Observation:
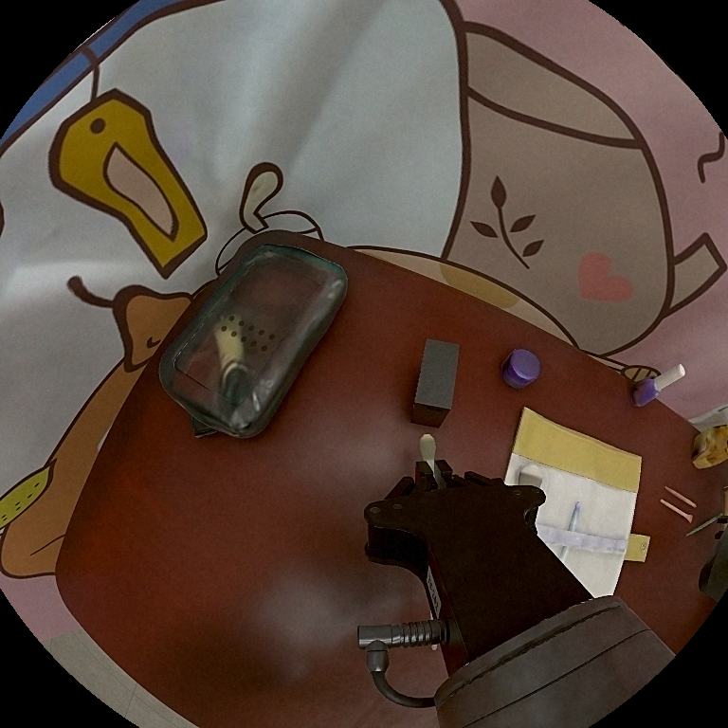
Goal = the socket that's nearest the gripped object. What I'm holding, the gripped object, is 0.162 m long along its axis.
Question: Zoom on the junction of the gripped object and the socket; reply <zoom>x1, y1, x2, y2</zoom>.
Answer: <zoom>380, 390, 480, 490</zoom>
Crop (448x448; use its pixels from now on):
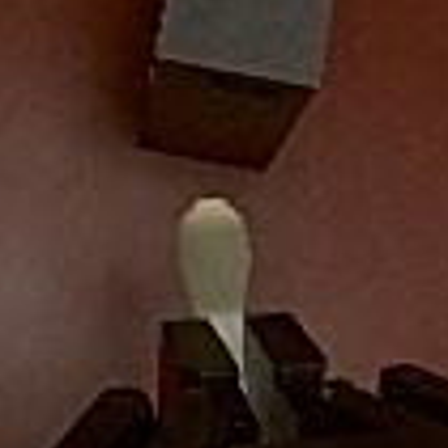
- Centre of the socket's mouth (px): [244, 88]
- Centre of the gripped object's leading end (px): [209, 201]
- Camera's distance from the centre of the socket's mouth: 21.4 cm
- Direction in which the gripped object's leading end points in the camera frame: [-0.03, -0.92, 0.39]
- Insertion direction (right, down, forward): [0.25, -0.88, 0.40]
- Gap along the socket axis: 20.3 mm
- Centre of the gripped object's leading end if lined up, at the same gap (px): [221, 208]
